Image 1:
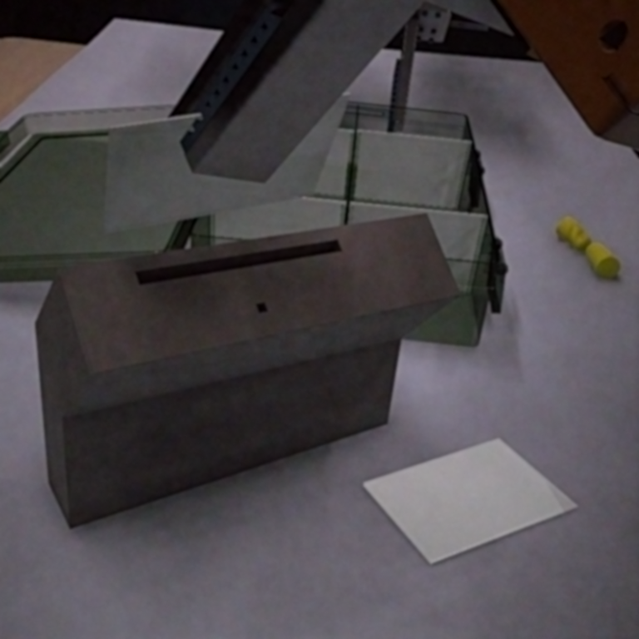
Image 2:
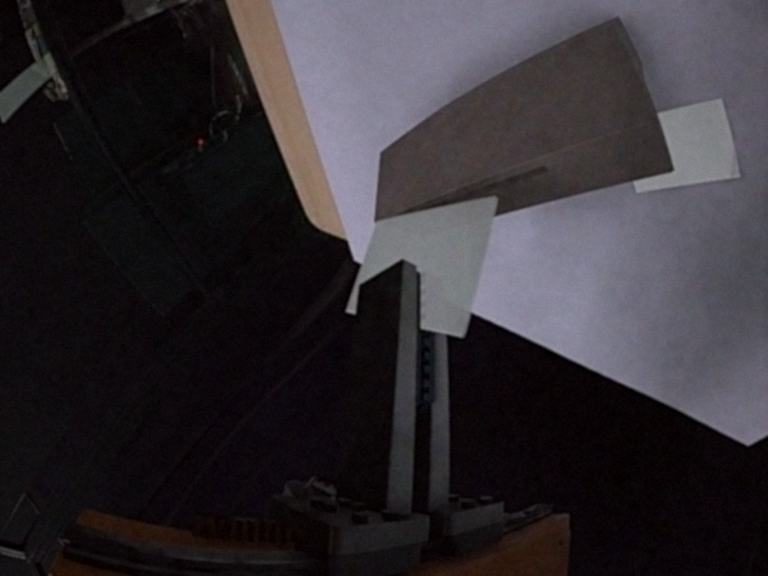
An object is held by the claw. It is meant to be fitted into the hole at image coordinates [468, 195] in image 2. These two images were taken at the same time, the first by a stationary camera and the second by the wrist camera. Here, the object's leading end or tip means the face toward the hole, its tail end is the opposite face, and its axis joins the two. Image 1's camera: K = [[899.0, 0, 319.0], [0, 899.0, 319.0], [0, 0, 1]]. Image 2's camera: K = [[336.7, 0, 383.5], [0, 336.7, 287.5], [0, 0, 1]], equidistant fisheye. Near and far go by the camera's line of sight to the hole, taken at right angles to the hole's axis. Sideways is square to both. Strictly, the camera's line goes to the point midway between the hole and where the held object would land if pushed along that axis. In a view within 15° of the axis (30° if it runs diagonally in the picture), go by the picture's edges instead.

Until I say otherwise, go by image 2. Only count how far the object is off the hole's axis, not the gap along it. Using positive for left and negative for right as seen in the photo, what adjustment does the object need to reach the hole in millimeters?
-14.9 mm

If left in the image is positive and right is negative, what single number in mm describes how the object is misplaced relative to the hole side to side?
+14.9 mm

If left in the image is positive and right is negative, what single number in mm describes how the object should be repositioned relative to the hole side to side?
-14.9 mm

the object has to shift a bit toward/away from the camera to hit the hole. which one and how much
away, 2.9 mm

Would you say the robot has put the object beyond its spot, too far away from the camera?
No

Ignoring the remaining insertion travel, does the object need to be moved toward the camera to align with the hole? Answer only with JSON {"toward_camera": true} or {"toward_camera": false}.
{"toward_camera": false}

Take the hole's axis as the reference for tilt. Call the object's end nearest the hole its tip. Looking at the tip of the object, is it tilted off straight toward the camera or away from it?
Away

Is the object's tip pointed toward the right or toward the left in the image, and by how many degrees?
Toward the right, 12°
